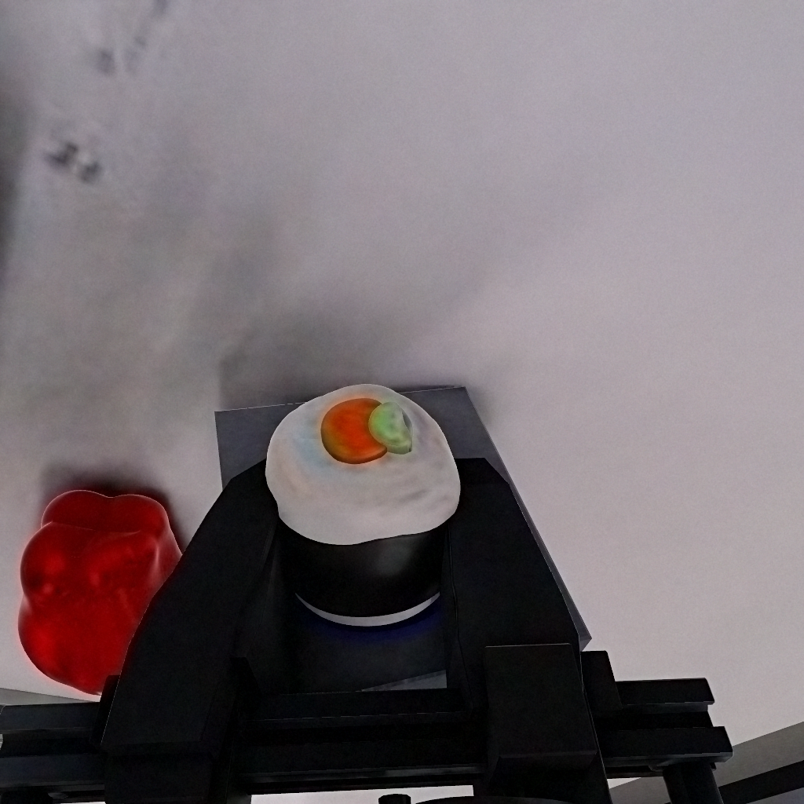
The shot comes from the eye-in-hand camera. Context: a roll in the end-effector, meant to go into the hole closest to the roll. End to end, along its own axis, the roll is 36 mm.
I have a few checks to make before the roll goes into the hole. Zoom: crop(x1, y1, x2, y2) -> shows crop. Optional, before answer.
crop(240, 400, 580, 740)
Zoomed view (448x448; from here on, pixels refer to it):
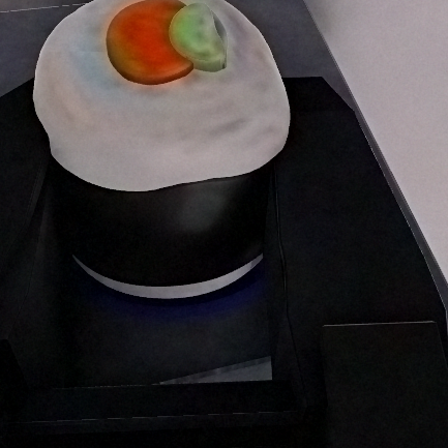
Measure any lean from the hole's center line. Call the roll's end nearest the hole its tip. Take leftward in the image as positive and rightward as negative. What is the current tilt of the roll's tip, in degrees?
-8°
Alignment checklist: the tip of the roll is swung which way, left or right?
right
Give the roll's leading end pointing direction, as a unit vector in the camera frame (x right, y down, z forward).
[-0.01, 0.74, 0.67]
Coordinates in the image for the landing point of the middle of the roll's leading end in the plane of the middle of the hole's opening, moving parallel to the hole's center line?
[168, 214]
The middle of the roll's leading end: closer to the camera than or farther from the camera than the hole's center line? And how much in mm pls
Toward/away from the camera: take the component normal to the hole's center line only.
2.0 mm closer
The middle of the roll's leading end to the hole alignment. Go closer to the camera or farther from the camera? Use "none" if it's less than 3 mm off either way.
none
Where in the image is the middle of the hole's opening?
[168, 203]
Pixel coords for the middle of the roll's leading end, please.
[170, 206]
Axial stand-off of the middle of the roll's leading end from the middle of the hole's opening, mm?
2.5 mm
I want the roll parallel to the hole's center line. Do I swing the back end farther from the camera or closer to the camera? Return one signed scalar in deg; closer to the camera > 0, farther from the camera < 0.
1
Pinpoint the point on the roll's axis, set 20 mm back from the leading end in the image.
[166, 124]
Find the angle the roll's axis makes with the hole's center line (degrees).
8
